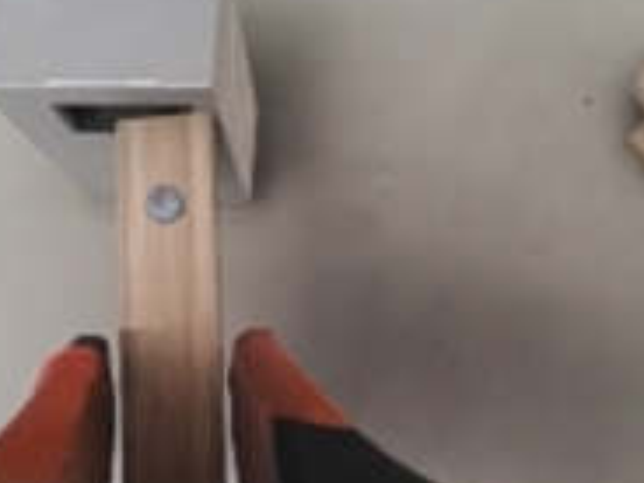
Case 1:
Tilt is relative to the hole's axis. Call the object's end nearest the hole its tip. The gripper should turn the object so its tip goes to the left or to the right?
So the tip goes to the right.

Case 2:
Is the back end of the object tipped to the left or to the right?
right

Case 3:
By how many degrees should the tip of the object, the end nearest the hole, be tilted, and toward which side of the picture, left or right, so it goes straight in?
8° to the right

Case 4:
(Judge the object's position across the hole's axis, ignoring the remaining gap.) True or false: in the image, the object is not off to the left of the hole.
True

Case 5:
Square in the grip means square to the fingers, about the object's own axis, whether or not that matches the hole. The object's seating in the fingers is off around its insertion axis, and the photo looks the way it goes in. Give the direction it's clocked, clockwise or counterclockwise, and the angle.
counterclockwise, 10°

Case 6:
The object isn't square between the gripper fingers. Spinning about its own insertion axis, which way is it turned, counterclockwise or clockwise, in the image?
counterclockwise

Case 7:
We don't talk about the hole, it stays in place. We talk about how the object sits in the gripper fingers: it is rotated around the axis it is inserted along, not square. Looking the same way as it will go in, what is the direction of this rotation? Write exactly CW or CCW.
CCW

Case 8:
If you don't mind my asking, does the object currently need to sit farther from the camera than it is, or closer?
farther
